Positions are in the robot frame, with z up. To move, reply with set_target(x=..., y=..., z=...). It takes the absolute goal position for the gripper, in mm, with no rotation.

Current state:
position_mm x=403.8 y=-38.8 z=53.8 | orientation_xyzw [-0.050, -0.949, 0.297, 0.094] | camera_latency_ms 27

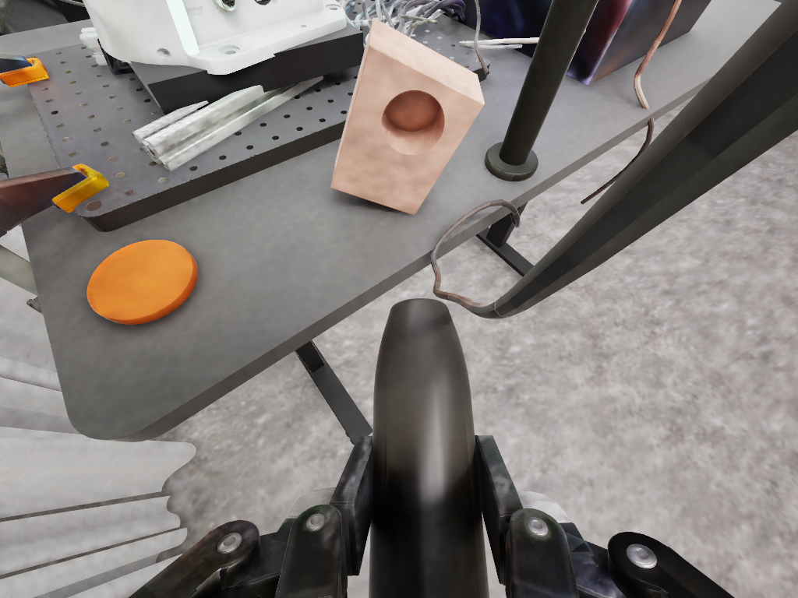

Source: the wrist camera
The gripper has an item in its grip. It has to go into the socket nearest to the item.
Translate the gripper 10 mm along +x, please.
set_target(x=413.8, y=-38.8, z=53.8)

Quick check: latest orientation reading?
[-0.050, -0.949, 0.297, 0.094]
